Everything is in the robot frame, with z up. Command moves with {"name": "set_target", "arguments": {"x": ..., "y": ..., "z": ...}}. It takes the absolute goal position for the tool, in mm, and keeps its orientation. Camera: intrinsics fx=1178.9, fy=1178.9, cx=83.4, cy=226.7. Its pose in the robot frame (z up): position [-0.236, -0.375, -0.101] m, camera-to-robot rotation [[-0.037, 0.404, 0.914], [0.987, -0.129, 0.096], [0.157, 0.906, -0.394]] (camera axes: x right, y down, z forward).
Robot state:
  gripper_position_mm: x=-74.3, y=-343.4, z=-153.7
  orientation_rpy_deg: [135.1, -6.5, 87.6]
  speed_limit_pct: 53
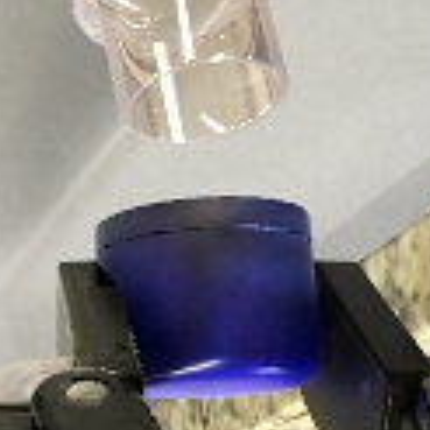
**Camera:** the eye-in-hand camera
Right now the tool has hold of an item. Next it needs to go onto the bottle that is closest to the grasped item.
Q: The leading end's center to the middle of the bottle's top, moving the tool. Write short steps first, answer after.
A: Now at x=-74.3, y=-343.4, z=-153.7
Move by x=-3.0, y=3.7, z=-18.0
x: -74.3 - 3.0 = -77.3
y: -343.4 + 3.7 = -339.7
z: -153.7 - 18.0 = -171.7
Answer: {"name": "set_target", "arguments": {"x": -77.3, "y": -339.7, "z": -171.7}}

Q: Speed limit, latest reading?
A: 53%
